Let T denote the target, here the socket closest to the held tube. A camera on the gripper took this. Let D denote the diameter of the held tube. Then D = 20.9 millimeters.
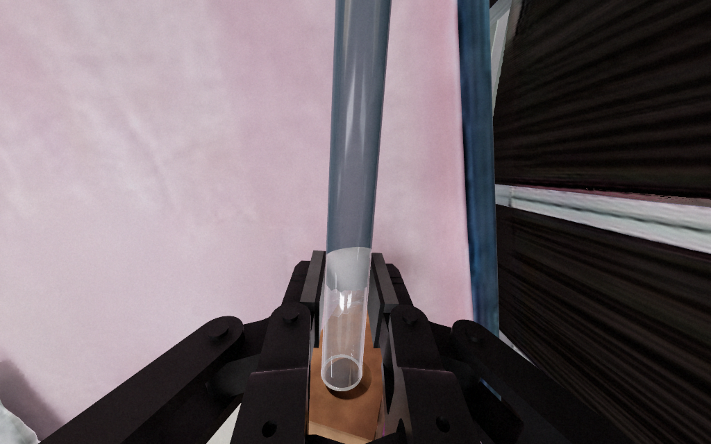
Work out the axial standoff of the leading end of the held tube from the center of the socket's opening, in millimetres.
2.0

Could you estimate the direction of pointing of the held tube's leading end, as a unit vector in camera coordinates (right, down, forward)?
[-0.06, 0.98, 0.20]

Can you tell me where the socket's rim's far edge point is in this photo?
(347, 357)

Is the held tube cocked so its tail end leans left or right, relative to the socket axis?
Right

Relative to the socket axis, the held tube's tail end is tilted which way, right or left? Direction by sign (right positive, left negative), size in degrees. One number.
5

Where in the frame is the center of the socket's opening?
(348, 376)

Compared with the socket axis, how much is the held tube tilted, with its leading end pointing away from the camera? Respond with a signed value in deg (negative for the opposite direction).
0

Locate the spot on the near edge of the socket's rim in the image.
(349, 399)

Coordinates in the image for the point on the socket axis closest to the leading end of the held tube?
(348, 373)

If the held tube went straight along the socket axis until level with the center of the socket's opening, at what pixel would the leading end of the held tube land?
(341, 376)

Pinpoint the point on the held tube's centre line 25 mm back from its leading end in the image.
(344, 329)
